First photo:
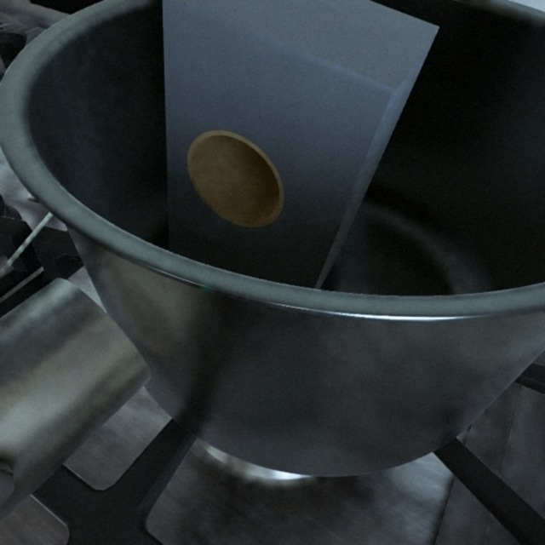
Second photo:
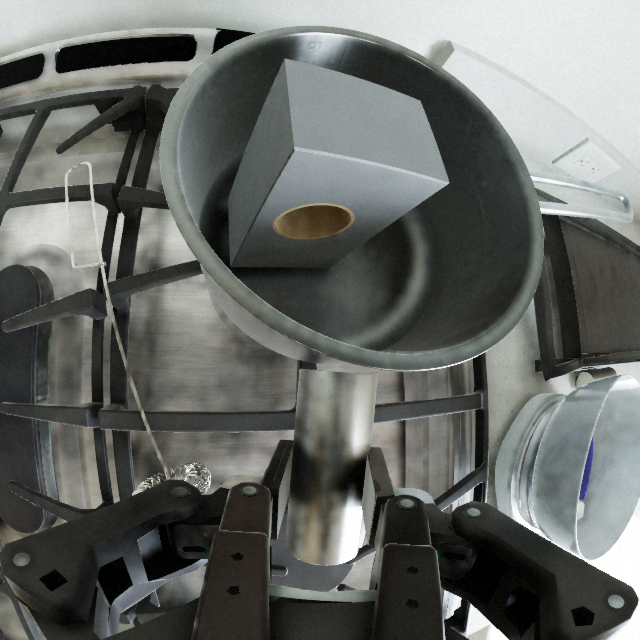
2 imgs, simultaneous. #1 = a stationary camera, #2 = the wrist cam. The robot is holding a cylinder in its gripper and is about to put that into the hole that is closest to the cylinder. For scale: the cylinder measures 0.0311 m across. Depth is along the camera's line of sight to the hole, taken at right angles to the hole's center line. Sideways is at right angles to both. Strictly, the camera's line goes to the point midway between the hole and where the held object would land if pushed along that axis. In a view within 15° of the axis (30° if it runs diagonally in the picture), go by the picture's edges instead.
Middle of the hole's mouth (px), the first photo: (234,182)
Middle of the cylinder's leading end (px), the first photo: (103,330)
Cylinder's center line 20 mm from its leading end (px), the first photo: (25,395)
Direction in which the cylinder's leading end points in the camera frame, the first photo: [0.61, -0.60, 0.51]
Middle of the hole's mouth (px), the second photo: (313,223)
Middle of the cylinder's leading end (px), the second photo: (338,372)
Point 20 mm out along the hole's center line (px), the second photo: (319,265)
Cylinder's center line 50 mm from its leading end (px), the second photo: (327,491)
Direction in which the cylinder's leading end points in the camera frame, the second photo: [0.09, -0.98, 0.16]
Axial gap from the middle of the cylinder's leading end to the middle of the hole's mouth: 64.5 mm
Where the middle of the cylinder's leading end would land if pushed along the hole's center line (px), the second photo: (319,222)
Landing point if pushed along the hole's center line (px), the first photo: (240,182)
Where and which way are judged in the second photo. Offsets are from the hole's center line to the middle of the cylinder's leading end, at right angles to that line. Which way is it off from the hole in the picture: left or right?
Right
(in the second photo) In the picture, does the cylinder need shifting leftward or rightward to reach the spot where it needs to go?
It needs shifting leftward.
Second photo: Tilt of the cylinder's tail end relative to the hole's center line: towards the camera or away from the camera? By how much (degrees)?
Towards, 1.2 degrees
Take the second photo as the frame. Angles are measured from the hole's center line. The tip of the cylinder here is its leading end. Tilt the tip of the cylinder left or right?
Left
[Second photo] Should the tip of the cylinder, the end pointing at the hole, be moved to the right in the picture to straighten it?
No
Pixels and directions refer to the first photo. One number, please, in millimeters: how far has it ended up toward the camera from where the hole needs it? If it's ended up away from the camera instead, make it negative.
+2.2 mm
